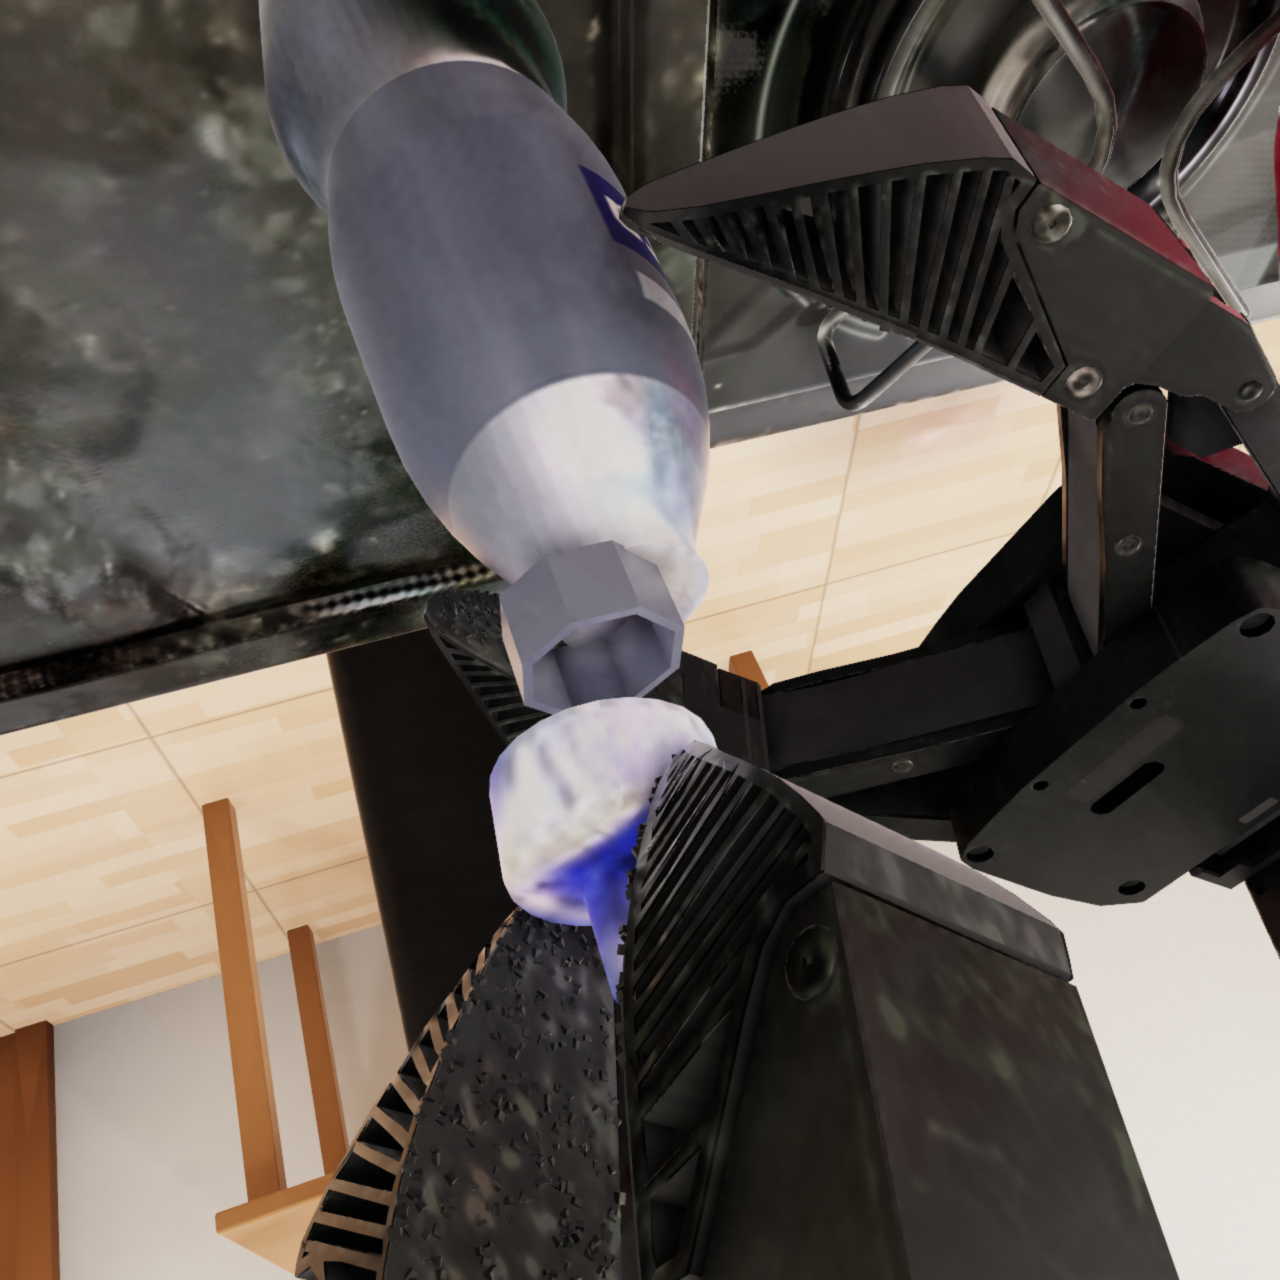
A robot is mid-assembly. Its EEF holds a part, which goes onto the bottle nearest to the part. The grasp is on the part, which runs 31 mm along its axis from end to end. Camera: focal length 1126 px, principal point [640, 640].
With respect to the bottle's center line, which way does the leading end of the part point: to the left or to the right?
Right
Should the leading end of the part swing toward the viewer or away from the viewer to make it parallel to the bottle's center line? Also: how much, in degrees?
Toward, 5°
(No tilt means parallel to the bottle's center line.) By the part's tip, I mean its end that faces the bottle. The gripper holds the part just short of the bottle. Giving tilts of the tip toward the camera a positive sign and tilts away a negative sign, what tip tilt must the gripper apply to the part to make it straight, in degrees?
+5°
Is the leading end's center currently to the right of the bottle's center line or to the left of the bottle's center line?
Left
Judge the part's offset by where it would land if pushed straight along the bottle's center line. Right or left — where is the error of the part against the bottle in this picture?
Left
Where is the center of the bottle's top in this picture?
[604, 666]
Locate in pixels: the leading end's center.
[602, 768]
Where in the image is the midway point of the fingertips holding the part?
[613, 791]
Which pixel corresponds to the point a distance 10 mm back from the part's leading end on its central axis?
[618, 832]
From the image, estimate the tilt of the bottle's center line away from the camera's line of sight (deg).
56°
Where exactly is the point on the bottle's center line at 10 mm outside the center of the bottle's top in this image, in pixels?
[626, 724]
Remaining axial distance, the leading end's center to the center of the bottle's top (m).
0.015 m
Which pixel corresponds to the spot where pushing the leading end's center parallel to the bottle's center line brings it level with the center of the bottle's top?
[570, 679]
